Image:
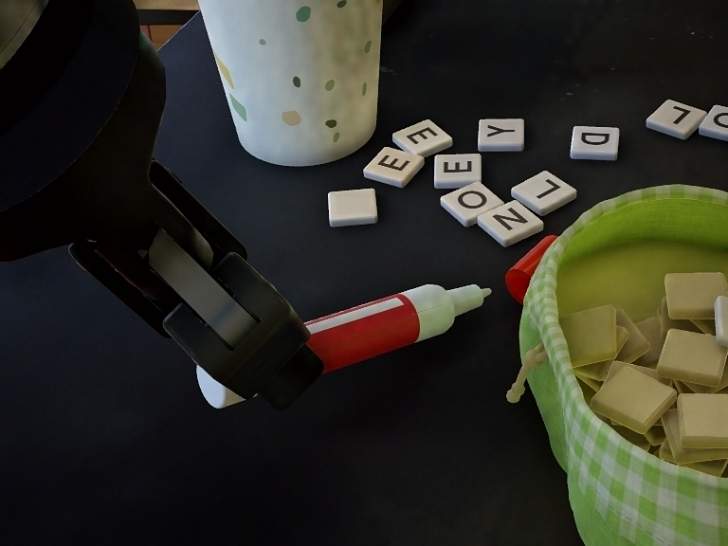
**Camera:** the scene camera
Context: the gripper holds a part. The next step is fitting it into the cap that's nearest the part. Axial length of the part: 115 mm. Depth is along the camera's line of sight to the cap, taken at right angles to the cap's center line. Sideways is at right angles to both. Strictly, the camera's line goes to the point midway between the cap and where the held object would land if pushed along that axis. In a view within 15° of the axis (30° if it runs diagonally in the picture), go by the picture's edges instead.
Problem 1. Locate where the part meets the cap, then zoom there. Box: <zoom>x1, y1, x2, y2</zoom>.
<zoom>400, 230, 580, 410</zoom>
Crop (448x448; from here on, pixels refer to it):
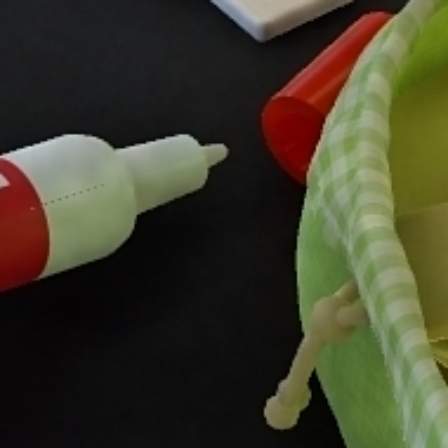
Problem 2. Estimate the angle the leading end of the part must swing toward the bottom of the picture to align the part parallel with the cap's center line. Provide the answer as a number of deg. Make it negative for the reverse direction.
-16
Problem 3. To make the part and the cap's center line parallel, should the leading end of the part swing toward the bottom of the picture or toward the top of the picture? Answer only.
up
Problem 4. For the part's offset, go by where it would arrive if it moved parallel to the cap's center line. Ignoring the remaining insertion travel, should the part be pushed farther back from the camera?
No.
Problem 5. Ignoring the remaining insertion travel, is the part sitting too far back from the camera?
Yes.
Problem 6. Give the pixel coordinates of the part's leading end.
(224, 150)
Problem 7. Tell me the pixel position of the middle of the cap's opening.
(305, 144)
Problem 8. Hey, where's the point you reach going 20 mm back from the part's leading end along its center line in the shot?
(114, 186)
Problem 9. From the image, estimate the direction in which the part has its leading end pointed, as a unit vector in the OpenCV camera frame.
[0.82, -0.24, 0.52]
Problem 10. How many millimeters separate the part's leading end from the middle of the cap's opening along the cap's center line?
7 mm
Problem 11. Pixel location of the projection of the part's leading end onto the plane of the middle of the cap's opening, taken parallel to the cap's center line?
(255, 125)
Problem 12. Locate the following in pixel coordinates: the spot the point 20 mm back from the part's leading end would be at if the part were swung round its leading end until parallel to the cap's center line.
(132, 222)
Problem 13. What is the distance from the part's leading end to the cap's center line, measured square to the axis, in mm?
9
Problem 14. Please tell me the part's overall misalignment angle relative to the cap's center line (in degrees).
16
